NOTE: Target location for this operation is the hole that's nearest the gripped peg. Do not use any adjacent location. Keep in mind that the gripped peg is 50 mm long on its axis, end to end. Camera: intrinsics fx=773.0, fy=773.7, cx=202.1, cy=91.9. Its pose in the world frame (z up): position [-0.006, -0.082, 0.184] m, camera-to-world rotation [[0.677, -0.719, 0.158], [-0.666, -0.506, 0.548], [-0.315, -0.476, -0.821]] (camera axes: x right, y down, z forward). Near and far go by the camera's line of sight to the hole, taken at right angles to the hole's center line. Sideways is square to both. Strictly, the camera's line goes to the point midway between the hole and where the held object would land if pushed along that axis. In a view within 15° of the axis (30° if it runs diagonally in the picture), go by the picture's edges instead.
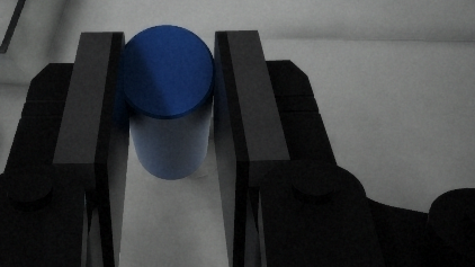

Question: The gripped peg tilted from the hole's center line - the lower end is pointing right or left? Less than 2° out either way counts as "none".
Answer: Left
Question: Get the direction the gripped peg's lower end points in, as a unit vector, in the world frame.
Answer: [-0.08, 0.39, -0.92]
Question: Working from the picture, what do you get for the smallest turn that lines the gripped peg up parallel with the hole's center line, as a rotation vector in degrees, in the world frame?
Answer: [-23, -5, 0]
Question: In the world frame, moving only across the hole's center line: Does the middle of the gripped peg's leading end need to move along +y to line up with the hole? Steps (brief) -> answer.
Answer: Move right ≈ 4.5 mm, along [0.98, -0.17, 0.00]
Move farther from the camera ≈ 7.6 mm, along [0.17, 0.98, 0.00]
y: 4.5 × -0.17 + 7.6 × 0.98 = 6.7 mm
So: Yes
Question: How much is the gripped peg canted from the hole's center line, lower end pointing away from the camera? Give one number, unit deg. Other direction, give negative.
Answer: 22
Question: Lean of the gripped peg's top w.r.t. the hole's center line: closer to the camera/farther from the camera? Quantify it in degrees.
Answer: Closer, 22°
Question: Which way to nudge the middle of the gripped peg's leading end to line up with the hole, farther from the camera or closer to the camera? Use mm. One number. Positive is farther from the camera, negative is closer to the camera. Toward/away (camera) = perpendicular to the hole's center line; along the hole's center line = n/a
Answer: 7.6
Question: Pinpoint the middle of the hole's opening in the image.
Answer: [196, 145]
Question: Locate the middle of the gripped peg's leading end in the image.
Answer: [171, 144]
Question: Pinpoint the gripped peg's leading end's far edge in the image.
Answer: [151, 116]
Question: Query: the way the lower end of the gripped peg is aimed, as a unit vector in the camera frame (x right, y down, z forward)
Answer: [-0.03, 0.30, 0.95]
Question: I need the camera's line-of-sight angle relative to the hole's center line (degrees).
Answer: 32°
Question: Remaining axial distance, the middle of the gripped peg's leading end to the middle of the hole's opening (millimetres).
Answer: 19.1 mm
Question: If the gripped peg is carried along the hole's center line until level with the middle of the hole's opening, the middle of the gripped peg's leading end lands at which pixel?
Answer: [198, 177]
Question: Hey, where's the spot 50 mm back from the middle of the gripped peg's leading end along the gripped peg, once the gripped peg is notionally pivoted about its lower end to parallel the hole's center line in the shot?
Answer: [68, 20]
